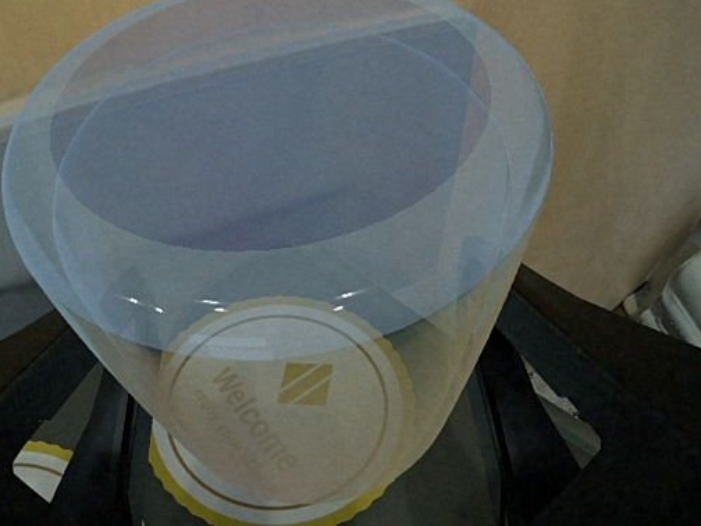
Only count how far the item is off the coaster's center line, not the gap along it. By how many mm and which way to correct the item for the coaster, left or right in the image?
10.7 mm left
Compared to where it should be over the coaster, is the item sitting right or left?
right
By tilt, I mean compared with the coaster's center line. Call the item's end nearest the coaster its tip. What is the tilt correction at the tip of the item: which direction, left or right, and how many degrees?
Left, 2°
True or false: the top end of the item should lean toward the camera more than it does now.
False
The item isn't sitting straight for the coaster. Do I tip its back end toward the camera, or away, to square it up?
Away
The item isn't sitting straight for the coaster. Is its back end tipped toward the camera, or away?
Toward
